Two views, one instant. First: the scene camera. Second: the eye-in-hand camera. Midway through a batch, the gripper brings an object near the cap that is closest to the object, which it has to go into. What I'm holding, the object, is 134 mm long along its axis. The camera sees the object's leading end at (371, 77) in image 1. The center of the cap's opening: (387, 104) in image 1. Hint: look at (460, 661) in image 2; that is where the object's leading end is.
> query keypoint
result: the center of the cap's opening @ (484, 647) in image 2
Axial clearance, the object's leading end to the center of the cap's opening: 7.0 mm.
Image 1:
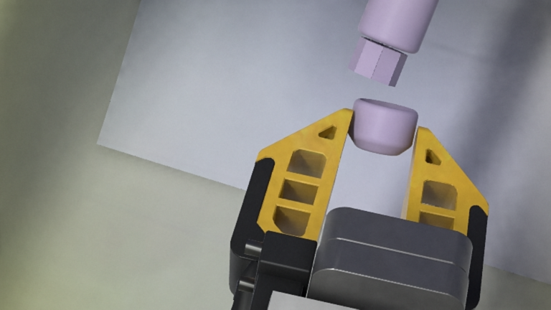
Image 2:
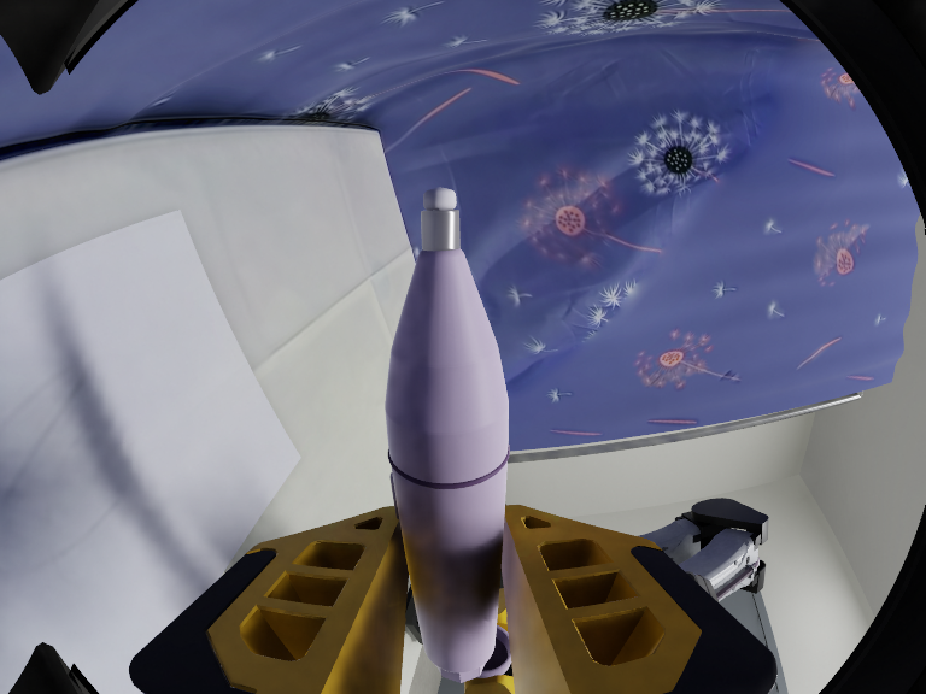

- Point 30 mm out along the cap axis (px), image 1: (407, 14)
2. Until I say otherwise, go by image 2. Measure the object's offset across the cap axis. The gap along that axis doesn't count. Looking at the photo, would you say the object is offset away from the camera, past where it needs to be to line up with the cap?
No
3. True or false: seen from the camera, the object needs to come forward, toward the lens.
False
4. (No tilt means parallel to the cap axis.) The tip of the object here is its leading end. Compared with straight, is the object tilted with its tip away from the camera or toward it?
It's tilted with its tip toward the camera.
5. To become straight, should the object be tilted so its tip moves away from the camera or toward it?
It should be tilted so its tip moves away from the camera.
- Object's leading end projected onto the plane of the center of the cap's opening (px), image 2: (460, 666)
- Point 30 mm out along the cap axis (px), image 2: (486, 619)
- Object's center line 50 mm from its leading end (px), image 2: (455, 578)
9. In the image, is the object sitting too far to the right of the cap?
No
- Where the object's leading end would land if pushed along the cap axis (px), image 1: (366, 98)
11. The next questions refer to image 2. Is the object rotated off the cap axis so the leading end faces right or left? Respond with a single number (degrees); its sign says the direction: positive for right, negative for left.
0
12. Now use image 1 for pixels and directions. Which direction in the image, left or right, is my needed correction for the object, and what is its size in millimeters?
Right, 7.0 mm
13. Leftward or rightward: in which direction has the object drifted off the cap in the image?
Leftward
